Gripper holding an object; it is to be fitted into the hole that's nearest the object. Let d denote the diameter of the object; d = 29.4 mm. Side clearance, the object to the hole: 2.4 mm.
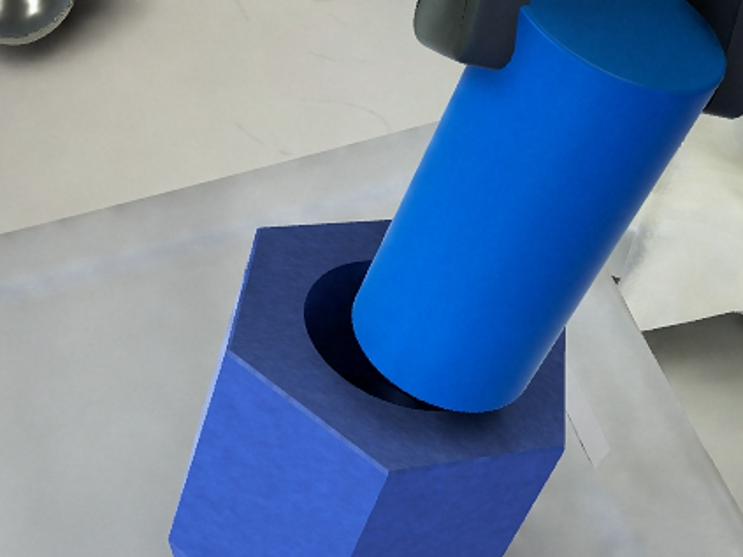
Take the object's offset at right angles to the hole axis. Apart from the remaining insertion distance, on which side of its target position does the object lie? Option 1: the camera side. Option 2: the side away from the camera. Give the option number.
1
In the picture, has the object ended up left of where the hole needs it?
No
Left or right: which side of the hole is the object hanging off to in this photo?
right
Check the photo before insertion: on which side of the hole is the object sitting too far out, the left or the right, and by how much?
The right, 5.6 mm
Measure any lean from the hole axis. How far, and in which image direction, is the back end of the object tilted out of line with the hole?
4° to the right
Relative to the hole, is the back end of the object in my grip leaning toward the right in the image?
Yes
